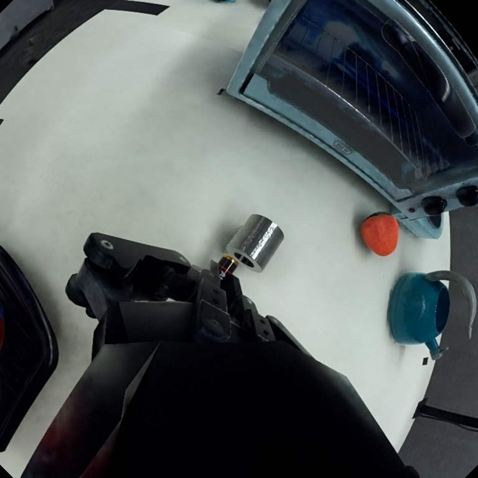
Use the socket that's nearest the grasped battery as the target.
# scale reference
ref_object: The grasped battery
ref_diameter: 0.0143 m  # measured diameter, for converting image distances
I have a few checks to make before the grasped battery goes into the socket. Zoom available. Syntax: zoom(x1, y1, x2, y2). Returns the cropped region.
zoom(190, 220, 290, 320)
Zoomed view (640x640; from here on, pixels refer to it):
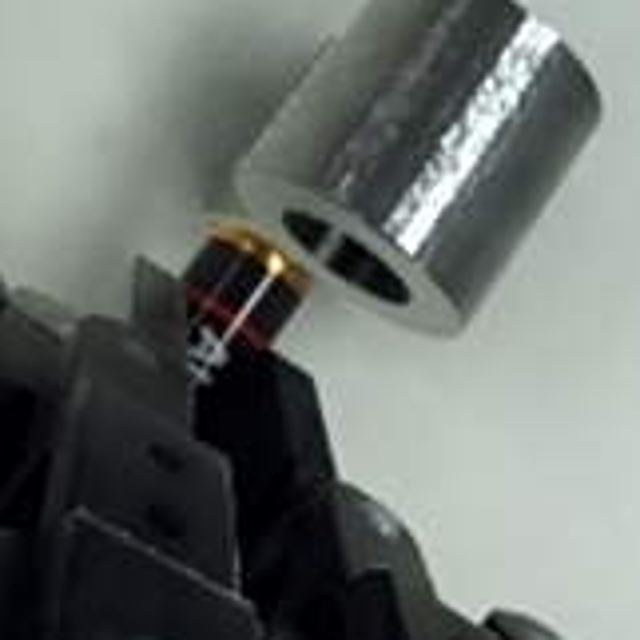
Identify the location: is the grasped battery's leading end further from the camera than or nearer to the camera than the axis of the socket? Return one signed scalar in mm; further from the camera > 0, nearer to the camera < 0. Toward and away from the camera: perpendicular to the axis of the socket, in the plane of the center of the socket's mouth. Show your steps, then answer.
Leading end at [264, 254], socket at [345, 258]
Gap along the axis ≈ 6.7 mm
Pushed straight in, it lands at [296, 211]
Its miss has a component of 9.2 px nearer to the camera
Scale that way ≈ 2.09 px/mm
Offset = 9.2 / 2.09 = 4.4 mm
=> -4.4
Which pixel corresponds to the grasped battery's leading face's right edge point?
[313, 288]
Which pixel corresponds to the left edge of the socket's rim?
[281, 212]
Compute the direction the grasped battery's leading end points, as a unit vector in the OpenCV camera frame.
[0.55, -0.77, 0.32]
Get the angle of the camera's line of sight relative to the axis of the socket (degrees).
75
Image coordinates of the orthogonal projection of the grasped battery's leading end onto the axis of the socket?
[315, 301]
